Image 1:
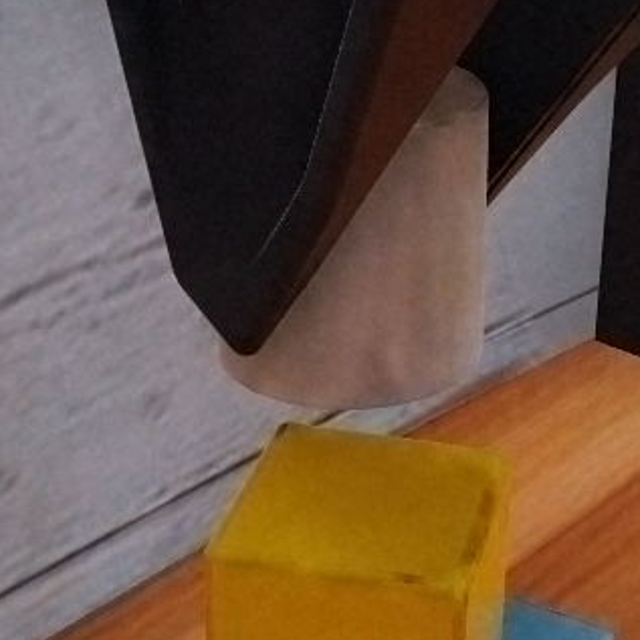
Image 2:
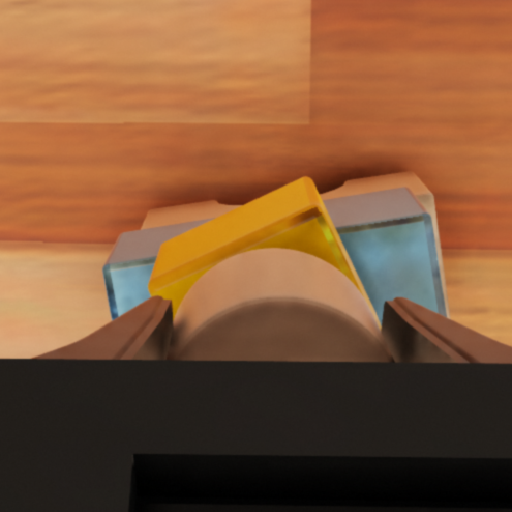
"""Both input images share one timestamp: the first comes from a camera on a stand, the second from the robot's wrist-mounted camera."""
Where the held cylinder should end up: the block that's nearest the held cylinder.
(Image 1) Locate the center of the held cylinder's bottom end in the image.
x=350, y=352
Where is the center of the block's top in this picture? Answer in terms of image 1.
x=364, y=496
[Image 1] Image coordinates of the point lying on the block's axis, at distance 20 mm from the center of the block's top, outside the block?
x=367, y=339
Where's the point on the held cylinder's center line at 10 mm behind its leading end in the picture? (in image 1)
x=348, y=268
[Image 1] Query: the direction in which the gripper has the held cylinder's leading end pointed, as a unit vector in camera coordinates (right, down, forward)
[0.01, 0.91, 0.42]
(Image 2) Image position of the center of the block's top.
x=271, y=329
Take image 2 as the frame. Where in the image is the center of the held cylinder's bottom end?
x=273, y=350
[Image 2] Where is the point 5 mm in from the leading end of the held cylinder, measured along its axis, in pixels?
x=274, y=360
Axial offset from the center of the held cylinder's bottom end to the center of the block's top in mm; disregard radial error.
17.7 mm
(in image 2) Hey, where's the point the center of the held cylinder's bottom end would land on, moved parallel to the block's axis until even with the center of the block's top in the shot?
x=271, y=314
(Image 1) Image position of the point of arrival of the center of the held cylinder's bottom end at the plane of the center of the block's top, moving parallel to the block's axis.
x=348, y=489
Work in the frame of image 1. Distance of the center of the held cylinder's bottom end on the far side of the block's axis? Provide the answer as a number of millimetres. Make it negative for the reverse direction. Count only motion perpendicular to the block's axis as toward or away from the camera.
+1.4
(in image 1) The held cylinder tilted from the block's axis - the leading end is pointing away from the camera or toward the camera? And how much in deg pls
2° toward
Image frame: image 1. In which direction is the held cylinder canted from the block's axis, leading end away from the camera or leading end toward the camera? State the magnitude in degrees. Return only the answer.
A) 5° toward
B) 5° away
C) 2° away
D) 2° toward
D
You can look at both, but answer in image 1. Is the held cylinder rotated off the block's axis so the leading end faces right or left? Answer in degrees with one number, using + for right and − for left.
+1
